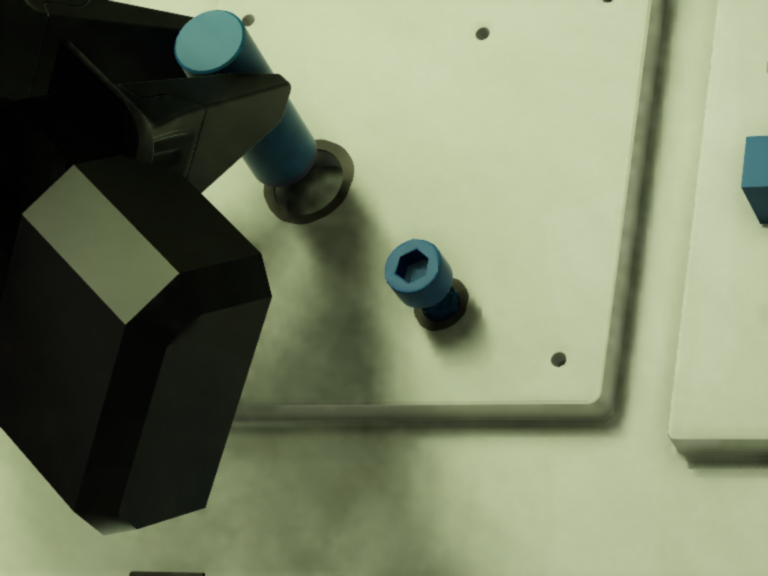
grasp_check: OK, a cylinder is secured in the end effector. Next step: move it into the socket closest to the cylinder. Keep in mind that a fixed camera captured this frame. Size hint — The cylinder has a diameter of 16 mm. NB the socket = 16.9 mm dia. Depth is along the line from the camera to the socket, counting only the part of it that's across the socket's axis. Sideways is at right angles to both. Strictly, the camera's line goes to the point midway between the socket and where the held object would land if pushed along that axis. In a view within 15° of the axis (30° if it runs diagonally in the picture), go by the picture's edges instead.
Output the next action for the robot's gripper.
Swing the cylinder's top 3.5° left, pivoting on its leading end. Shift the cylinder 0.8 mm right and 4.2 mm to the near side. Then guide it straight in.
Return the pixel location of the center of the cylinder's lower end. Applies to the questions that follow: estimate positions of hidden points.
(284, 157)
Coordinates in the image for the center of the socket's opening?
(308, 181)
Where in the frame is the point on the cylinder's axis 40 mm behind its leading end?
(223, 63)
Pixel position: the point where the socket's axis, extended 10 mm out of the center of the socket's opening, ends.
(291, 160)
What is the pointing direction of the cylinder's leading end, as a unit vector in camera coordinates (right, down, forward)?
[0.29, 0.46, 0.84]
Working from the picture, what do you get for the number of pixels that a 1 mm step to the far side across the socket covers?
3.5
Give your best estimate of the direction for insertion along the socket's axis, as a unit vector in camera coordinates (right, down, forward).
[0.35, 0.44, 0.82]
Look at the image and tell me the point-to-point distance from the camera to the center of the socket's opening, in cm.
60.6 cm
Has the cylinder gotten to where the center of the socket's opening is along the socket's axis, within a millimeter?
No
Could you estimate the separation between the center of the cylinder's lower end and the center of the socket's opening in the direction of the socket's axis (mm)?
7.1 mm
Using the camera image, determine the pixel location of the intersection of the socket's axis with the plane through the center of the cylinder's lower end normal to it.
(296, 166)
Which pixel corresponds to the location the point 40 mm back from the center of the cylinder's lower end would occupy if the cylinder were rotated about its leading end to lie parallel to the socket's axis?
(212, 67)
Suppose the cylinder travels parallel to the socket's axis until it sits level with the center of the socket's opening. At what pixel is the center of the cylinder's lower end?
(296, 172)
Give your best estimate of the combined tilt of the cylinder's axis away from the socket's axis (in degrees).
3.8°
